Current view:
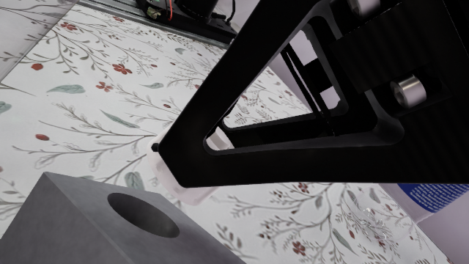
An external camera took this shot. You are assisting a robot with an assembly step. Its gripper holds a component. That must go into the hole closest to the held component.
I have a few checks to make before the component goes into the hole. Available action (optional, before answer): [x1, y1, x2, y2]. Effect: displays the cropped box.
[40, 44, 260, 264]
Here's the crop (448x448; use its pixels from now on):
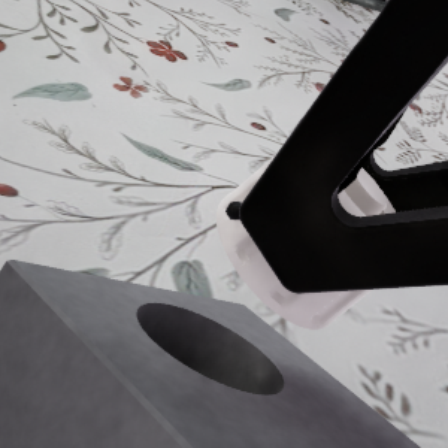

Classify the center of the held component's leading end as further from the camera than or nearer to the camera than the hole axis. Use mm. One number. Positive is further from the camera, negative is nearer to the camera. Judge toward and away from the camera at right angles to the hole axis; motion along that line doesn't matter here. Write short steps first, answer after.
Leading end at [279, 259], hole at [213, 346]
Gap along the axis ≈ 19.5 mm
Pushed straight in, it lands at [219, 358]
Its miss has a component of 7.5 px nearer to the camera
Scale that way ≈ 1.88 px/mm
Offset = 7.5 / 1.88 = 4.0 mm
So: -4.0

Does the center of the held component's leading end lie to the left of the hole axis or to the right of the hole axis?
Right

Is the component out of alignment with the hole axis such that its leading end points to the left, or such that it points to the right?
Left

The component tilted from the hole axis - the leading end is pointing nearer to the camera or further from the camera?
Further

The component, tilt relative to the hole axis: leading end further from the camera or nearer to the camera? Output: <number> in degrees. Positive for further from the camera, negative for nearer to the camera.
19

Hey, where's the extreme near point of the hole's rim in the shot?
[196, 371]

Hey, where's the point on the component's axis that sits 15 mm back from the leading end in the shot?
[343, 207]

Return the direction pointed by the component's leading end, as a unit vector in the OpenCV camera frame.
[-0.76, 0.62, 0.21]

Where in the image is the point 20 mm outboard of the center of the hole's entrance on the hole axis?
[272, 248]

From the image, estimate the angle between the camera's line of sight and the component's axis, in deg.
65°
